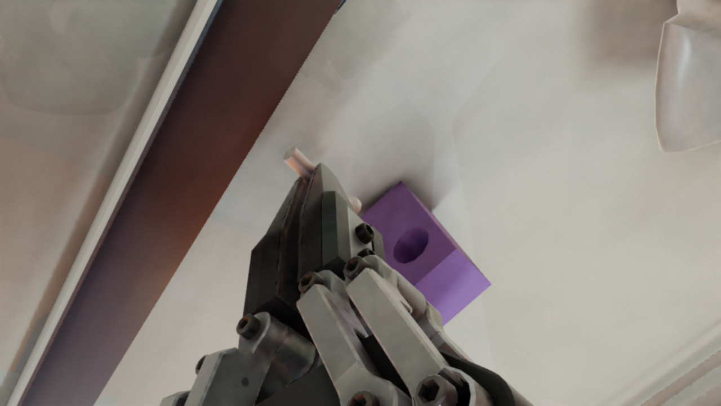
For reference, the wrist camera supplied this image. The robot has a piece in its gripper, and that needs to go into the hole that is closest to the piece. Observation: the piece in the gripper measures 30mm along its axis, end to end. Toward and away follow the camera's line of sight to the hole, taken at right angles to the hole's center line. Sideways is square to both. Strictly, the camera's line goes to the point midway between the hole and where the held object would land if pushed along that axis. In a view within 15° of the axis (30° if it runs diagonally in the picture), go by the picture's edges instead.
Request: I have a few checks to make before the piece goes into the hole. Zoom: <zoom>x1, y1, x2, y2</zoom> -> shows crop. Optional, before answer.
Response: <zoom>280, 120, 500, 340</zoom>
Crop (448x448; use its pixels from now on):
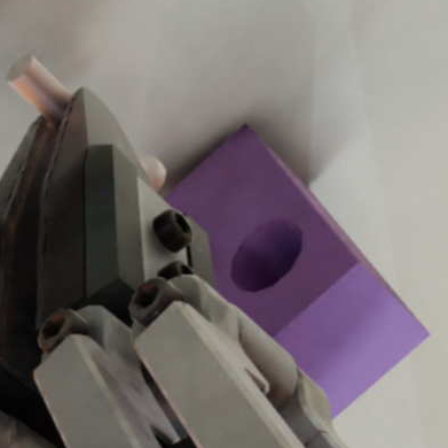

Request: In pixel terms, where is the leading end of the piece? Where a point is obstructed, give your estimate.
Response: (142, 187)

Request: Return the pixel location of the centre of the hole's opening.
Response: (266, 254)

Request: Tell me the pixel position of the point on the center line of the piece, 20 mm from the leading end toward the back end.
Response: (62, 109)

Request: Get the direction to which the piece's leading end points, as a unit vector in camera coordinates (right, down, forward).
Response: [0.62, 0.61, 0.49]

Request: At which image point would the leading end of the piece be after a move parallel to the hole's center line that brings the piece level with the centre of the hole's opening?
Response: (248, 285)

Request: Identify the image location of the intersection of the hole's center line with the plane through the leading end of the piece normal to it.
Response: (162, 155)

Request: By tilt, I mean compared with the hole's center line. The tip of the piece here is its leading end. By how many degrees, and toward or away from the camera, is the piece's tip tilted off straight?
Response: 3 degrees, toward the camera.

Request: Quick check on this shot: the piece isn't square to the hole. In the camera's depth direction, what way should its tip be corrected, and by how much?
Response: Away from the camera, 3°

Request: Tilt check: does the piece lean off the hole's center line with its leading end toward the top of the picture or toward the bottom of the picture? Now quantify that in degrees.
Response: 1° down

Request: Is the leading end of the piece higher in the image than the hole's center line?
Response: No

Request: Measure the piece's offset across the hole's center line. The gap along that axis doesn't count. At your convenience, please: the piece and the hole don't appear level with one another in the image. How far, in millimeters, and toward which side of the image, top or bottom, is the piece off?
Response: Toward the bottom, 6 mm
